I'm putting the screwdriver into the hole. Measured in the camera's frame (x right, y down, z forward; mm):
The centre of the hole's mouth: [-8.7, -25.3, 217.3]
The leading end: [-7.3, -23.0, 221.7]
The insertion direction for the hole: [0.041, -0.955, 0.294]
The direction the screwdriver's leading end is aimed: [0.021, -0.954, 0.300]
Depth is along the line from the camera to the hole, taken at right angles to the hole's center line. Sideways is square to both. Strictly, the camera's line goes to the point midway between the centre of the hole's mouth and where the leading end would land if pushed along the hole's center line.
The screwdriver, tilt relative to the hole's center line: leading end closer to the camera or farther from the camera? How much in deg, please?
0°
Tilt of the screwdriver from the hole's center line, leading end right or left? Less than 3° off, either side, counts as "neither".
neither
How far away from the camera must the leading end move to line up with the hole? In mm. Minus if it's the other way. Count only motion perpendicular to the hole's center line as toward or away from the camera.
-4.8
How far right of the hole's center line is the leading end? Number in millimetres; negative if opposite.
+1.7
